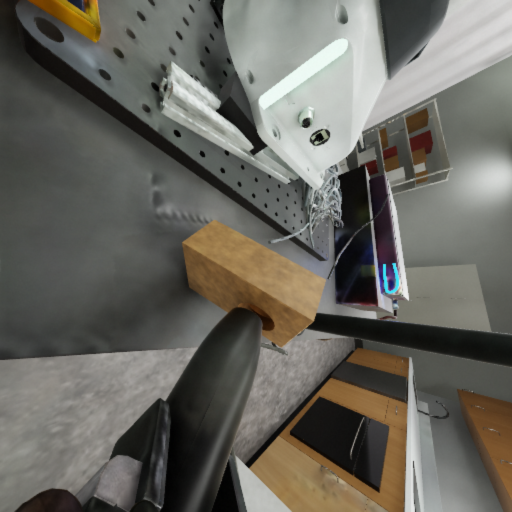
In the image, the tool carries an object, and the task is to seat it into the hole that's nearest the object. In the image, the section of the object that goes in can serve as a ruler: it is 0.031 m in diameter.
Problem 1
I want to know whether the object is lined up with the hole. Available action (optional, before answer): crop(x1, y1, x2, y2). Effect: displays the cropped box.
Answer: crop(40, 232, 320, 512)
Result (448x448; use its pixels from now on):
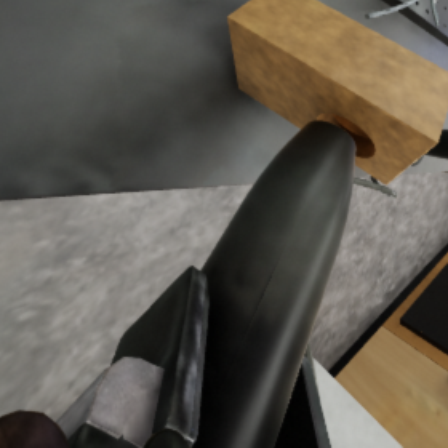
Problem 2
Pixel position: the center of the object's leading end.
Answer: (331, 135)
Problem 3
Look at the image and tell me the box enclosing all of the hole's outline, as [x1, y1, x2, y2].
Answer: [316, 113, 375, 157]
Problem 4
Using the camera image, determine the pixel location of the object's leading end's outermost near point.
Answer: (337, 123)
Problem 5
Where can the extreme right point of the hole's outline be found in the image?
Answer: (373, 155)
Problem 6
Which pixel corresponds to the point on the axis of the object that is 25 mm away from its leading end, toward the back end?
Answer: (306, 189)
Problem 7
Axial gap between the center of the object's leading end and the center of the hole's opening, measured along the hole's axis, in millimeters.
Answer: 4.3 mm
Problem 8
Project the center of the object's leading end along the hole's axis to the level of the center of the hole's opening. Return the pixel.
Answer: (336, 127)
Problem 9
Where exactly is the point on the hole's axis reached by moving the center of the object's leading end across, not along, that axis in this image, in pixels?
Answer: (340, 144)
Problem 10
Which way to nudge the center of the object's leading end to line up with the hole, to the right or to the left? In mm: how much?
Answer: 5.6 mm right
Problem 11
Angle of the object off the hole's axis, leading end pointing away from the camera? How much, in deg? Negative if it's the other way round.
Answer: 2
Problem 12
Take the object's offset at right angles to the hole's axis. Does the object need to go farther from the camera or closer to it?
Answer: Farther from the camera, by 2.7 mm.
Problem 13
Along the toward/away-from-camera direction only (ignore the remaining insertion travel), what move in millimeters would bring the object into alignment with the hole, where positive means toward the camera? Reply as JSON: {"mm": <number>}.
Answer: {"mm": -2.7}
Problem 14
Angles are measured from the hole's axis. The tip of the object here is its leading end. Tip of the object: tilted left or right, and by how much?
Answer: Left by 7°
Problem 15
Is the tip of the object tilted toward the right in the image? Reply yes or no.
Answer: no
